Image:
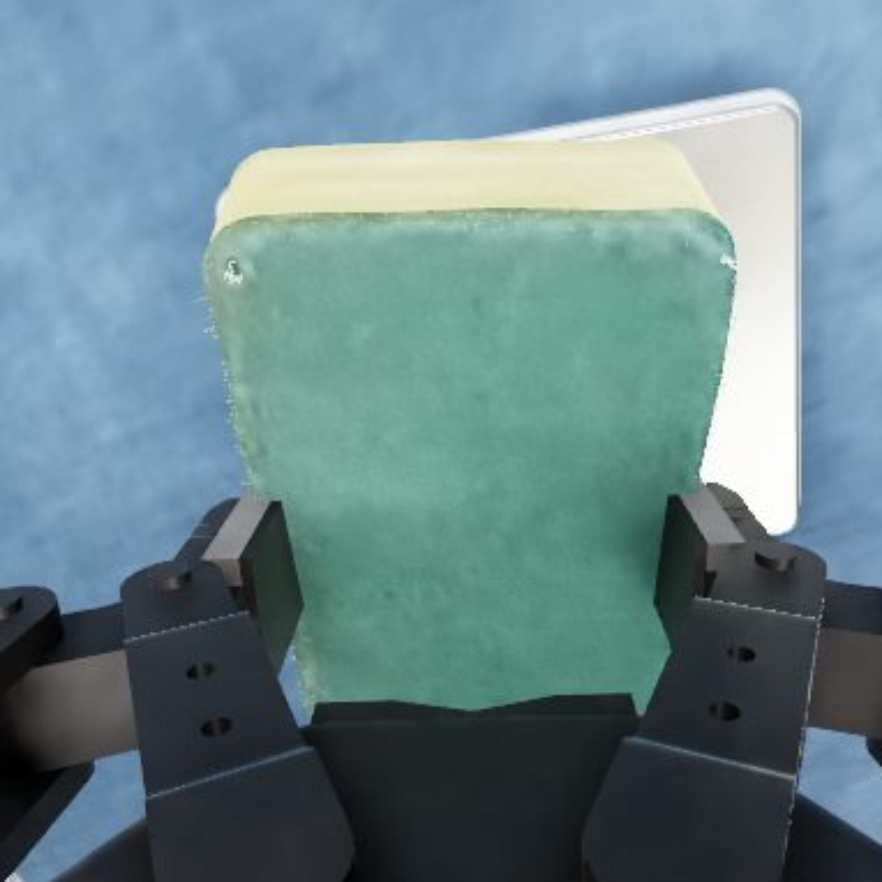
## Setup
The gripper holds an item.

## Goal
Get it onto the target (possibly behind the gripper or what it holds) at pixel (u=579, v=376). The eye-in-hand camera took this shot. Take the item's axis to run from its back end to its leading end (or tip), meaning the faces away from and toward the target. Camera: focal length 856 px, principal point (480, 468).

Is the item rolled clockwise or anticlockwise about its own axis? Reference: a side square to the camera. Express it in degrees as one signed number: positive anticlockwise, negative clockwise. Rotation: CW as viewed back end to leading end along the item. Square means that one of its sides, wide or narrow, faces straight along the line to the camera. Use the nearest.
4
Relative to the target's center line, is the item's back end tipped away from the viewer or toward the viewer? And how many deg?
away, 10°
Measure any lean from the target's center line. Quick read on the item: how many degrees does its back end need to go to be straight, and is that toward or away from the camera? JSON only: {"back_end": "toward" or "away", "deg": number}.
{"back_end": "toward", "deg": 10}
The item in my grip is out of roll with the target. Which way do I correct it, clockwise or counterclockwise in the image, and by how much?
Counterclockwise, by 8°.
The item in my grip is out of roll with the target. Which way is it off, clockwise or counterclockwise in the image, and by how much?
Clockwise, by 8°.
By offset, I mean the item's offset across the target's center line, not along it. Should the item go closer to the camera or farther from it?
Farther
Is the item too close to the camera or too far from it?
Too close
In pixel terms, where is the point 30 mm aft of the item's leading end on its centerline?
(466, 557)
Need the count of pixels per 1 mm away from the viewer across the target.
4.2
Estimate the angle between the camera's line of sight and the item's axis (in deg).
36°
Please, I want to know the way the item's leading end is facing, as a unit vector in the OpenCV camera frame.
[0.01, -0.60, 0.80]
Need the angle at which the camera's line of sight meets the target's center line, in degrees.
22°
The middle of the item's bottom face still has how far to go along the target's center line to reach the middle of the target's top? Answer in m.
0.0387 m
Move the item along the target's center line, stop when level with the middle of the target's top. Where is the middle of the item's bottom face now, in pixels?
(475, 369)
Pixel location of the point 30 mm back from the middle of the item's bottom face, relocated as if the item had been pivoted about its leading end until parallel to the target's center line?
(465, 530)
